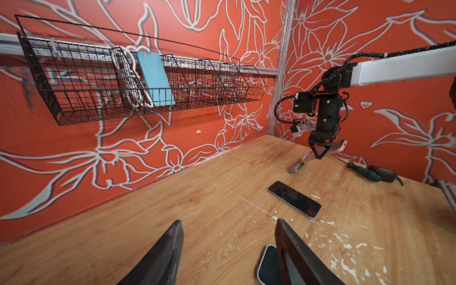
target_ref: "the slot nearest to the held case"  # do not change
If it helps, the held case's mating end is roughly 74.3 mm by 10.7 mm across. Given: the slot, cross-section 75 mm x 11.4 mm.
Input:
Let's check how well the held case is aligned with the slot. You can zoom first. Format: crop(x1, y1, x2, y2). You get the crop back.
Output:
crop(280, 80, 380, 180)
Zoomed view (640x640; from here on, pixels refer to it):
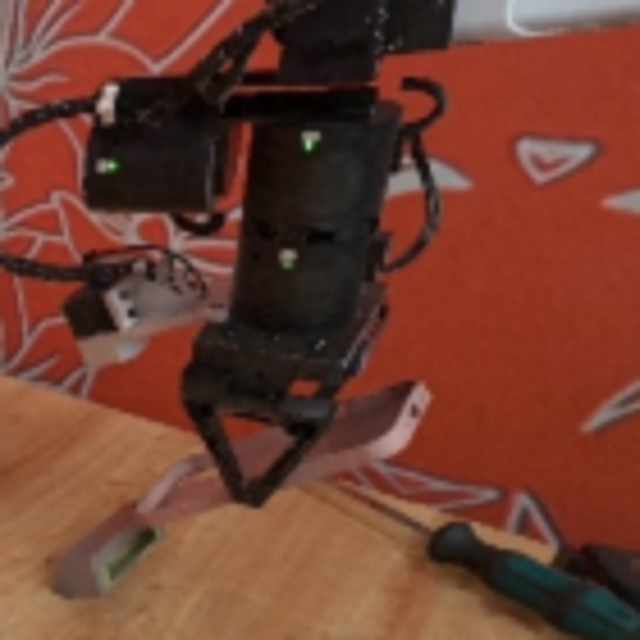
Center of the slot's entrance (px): [132, 551]
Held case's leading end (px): [153, 496]
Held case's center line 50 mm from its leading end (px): [226, 472]
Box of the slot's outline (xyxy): [106, 522, 156, 582]
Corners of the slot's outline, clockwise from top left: [106, 565], [151, 522], [156, 538], [111, 582]
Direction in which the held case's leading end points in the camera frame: [-0.41, 0.38, 0.83]
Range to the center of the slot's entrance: 65.0 cm
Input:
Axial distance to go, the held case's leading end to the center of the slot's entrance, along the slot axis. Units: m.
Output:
Unclear from this far: roughly 0.000 to 0.055 m. A closer look would help.
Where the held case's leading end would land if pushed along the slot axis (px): [132, 497]
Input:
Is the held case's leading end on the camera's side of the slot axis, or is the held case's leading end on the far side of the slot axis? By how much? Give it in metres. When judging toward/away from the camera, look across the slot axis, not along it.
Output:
Hard to tell from this view: somewhere between 0.012 m to the camera's side and 0.014 m to the far side. I'd look again from closer, or from another side.
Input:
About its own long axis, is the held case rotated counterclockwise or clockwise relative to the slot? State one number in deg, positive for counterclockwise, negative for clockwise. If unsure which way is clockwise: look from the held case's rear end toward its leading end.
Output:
10
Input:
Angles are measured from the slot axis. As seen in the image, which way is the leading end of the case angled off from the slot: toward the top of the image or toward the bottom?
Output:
bottom
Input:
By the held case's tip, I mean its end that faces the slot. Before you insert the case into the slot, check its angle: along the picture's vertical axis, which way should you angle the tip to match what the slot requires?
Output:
Up
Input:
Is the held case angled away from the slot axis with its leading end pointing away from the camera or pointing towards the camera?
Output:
Away
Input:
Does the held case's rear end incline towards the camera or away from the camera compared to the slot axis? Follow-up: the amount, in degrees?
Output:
Towards, 12 deg
